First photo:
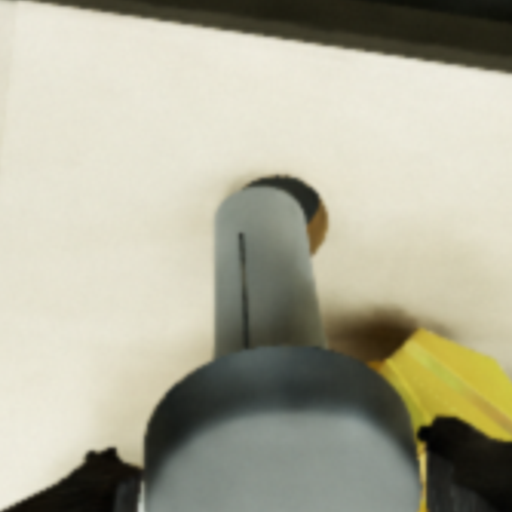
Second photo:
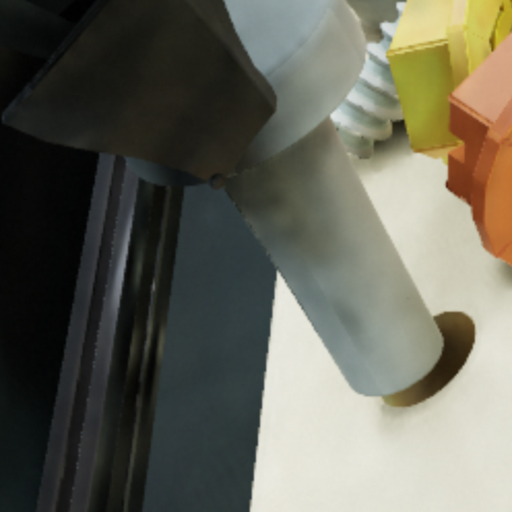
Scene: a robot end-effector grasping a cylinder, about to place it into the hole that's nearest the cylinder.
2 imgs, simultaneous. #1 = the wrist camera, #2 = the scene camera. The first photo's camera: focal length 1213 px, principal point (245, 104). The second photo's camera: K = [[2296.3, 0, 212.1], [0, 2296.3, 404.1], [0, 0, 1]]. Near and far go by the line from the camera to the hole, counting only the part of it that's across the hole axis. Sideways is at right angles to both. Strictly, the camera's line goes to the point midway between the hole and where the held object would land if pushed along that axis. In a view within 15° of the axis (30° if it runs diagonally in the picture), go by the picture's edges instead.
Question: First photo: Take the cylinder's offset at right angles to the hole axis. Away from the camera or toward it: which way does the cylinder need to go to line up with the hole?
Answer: away
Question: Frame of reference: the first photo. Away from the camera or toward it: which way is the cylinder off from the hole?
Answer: toward
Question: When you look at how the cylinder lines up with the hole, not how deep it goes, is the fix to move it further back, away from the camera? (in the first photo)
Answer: Yes
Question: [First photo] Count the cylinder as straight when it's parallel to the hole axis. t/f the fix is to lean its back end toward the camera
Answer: true
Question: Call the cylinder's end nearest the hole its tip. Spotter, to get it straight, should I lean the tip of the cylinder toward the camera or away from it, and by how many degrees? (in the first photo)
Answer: Away from the camera, 13°
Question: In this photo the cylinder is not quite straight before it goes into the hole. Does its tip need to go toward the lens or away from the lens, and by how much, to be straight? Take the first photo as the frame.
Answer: Away from the lens, 13°
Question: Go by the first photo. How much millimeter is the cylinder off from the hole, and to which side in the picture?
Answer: 3 mm to the left
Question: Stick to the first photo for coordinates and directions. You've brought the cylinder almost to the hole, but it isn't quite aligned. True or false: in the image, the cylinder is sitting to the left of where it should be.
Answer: True
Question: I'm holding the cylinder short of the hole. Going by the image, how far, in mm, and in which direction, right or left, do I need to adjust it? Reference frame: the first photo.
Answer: 3 mm, right
